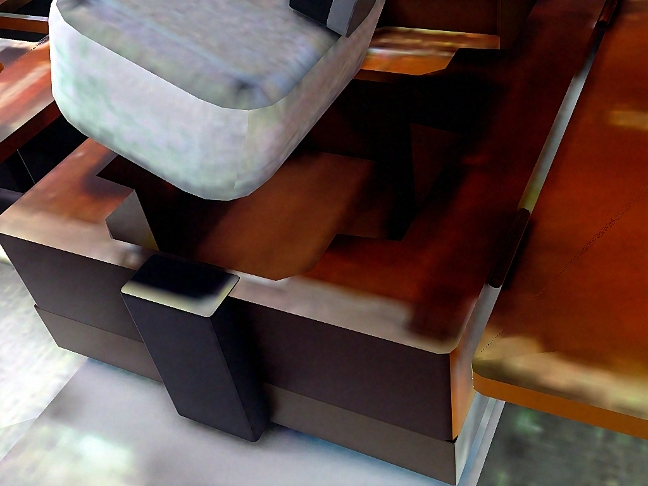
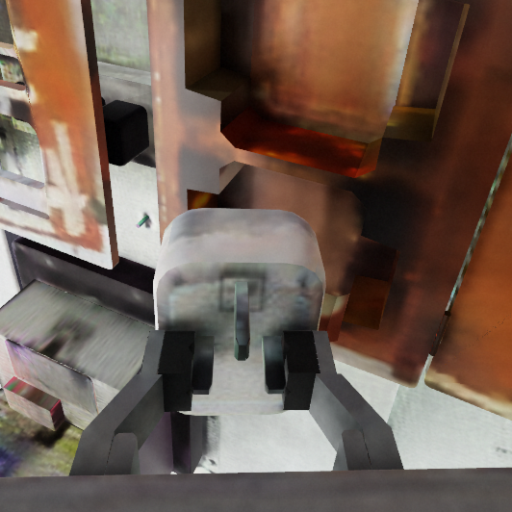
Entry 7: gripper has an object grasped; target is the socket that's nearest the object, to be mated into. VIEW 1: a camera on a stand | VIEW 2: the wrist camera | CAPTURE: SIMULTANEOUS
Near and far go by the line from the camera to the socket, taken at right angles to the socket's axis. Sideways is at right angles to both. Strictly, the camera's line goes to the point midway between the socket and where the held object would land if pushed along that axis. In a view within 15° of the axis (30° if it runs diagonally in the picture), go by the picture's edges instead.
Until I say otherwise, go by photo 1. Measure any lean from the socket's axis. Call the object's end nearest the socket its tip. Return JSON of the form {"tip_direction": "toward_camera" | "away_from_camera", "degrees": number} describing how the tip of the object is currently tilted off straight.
{"tip_direction": "away_from_camera", "degrees": 14.7}

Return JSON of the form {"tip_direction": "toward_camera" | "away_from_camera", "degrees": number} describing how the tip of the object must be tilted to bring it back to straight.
{"tip_direction": "toward_camera", "degrees": 14.7}

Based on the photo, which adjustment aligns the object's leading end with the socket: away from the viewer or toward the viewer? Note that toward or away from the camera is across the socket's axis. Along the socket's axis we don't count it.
toward

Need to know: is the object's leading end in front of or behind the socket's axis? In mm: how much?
behind, 6 mm

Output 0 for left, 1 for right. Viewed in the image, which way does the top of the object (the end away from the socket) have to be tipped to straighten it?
0

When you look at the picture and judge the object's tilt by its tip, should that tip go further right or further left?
The tip should go further right.

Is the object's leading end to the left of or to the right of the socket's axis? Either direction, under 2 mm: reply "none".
left
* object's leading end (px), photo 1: (221, 83)
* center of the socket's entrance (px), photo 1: (274, 154)
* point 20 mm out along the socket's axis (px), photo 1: (259, 91)
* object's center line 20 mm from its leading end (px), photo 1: (232, 19)
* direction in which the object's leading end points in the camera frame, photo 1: [-0.25, 0.60, 0.76]
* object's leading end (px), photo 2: (237, 284)
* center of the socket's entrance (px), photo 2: (281, 257)
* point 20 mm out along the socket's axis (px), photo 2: (264, 289)
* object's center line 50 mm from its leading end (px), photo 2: (237, 407)
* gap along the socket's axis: 21 mm
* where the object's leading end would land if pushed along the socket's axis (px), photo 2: (257, 251)
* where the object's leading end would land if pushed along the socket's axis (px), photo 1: (239, 150)
